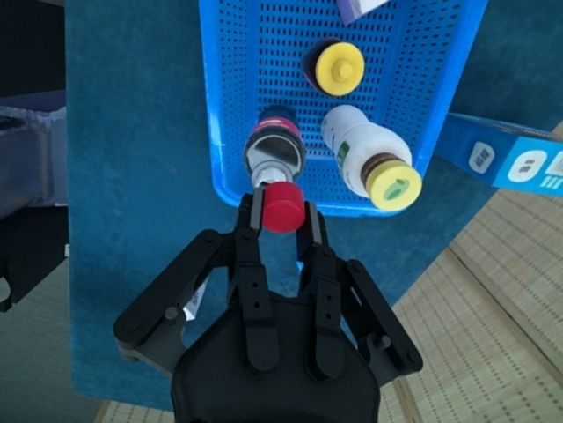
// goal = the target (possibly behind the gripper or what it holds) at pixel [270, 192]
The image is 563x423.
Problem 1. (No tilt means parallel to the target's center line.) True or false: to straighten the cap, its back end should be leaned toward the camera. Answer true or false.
true

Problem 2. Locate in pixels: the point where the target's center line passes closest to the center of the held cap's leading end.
(270, 198)

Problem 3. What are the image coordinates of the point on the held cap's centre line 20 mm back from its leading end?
(282, 218)

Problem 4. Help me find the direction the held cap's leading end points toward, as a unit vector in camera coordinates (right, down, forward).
[0.00, -0.70, 0.71]

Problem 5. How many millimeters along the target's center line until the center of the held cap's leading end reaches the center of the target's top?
9.8 mm

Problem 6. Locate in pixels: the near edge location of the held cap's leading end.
(283, 181)

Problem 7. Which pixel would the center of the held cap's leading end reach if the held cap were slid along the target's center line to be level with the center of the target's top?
(282, 191)

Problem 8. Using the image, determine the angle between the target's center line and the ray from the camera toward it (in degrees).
26.3 degrees

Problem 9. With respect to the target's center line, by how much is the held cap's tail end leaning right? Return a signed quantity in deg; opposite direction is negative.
1.5

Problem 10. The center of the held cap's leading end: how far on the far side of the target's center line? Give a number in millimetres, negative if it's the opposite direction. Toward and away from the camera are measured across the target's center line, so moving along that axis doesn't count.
-1.1

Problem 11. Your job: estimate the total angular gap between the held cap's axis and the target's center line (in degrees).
14.4 degrees
